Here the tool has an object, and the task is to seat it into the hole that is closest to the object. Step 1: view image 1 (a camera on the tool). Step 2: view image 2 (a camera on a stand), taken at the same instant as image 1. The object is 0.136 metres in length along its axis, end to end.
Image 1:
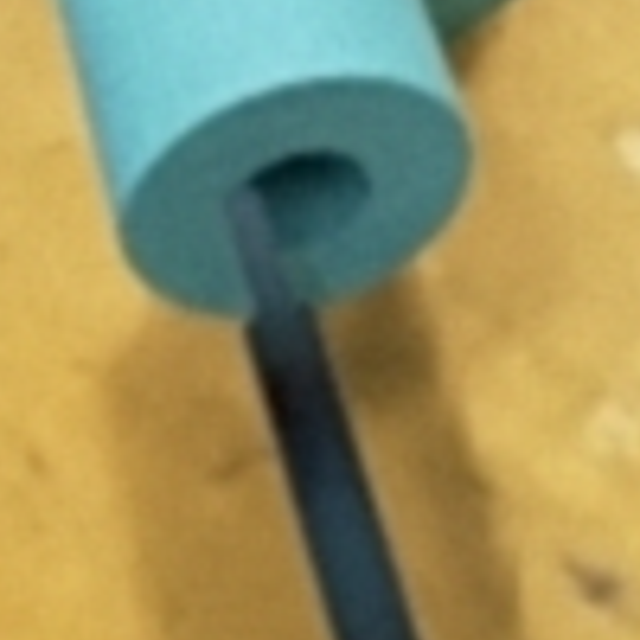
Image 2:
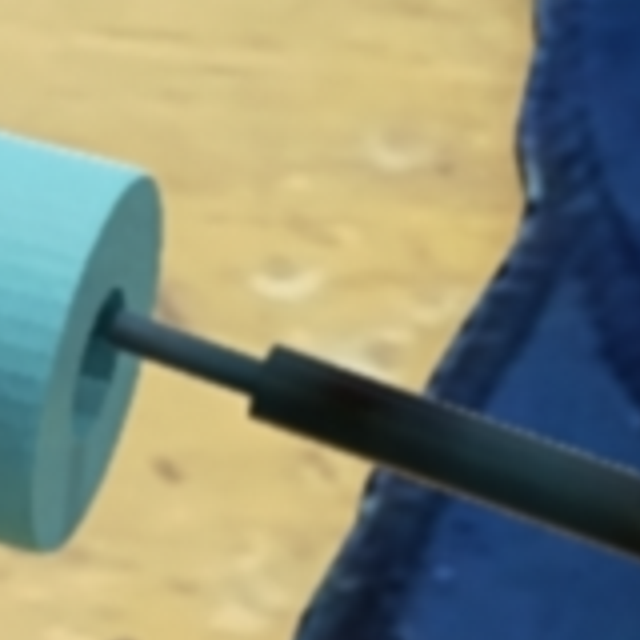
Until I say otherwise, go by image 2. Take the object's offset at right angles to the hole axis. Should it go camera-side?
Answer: No.

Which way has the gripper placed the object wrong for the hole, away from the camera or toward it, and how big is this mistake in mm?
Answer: Toward the camera, 5 mm.

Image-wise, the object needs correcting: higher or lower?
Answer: Lower

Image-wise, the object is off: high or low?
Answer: High

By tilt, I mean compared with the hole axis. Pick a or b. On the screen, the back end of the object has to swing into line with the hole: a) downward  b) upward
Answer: b

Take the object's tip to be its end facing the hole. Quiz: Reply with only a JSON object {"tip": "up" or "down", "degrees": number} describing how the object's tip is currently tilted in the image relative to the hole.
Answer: {"tip": "up", "degrees": 4}

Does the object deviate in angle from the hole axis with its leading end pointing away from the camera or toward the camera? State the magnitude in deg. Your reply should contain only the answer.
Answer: toward, 3°

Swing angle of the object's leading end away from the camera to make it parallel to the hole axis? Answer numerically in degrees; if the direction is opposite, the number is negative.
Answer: 3
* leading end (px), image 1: (240, 198)
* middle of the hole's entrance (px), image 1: (299, 200)
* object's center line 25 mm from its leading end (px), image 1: (359, 563)
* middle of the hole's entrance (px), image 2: (98, 364)
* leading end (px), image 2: (115, 328)
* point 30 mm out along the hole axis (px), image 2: (587, 494)
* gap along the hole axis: 2 mm
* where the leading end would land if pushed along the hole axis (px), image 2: (90, 321)
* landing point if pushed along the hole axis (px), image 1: (234, 179)

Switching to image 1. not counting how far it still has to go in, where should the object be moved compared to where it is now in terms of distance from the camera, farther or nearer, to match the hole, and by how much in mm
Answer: farther, 4 mm
